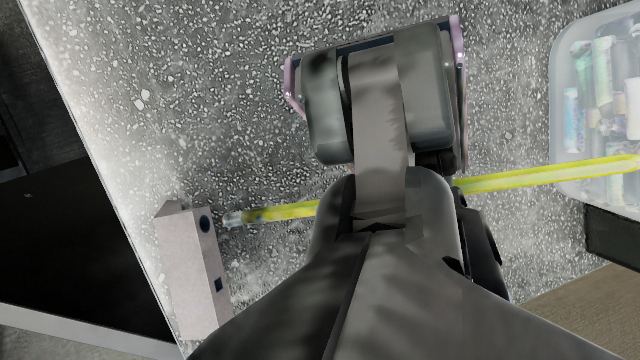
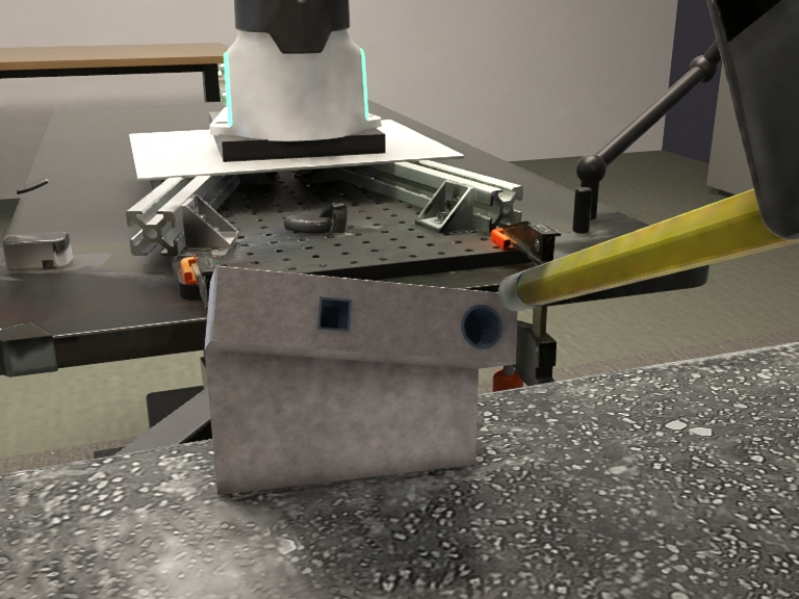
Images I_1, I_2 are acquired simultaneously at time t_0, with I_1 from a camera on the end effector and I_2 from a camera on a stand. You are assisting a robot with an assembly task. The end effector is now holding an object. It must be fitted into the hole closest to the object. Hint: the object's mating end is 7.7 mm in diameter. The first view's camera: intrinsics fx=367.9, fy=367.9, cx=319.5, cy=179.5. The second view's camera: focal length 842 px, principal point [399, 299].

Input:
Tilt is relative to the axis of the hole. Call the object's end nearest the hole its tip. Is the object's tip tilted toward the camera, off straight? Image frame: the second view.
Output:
No.

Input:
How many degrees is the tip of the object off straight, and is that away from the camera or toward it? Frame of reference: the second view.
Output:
2°, away from the camera

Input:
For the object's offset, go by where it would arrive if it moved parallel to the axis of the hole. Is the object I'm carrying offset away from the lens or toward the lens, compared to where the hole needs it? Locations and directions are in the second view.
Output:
It's offset away from the lens.

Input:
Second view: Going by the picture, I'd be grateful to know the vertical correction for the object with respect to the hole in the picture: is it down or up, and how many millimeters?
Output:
Down, 5.1 mm
